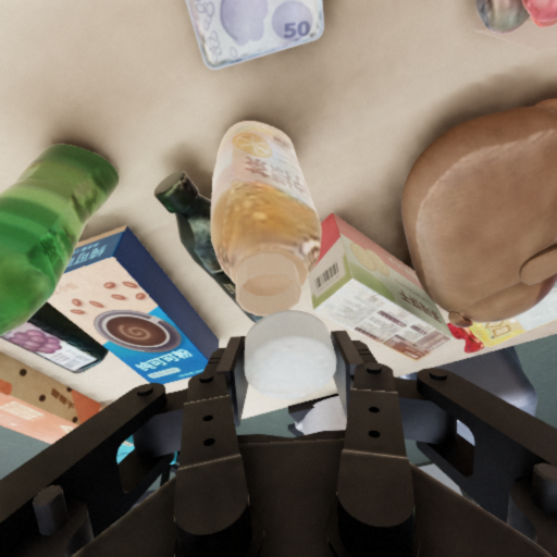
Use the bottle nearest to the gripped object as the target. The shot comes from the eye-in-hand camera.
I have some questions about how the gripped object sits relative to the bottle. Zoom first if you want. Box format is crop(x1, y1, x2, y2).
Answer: crop(190, 260, 350, 420)
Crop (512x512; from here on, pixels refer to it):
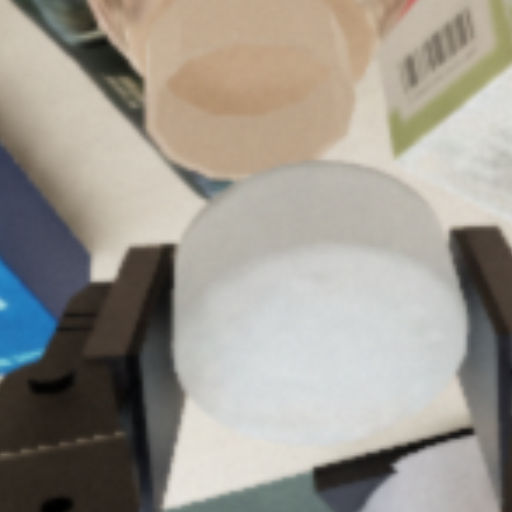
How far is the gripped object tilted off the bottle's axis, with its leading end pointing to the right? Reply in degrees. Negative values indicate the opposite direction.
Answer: -1
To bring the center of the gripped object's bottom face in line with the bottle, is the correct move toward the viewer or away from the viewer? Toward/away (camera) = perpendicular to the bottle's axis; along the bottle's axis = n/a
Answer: Toward
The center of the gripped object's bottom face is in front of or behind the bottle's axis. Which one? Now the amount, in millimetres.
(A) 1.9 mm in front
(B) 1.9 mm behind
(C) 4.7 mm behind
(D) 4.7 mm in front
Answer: C
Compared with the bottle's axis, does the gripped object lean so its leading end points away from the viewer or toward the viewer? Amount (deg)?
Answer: Away, 10°
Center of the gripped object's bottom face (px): x=310, y=264
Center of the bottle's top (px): x=250, y=114
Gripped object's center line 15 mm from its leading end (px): x=321, y=345
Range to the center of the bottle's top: 16.9 cm
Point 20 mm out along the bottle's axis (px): x=257, y=215
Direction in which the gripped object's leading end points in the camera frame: [-0.07, -0.55, 0.83]
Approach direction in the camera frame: [-0.07, -0.69, 0.72]
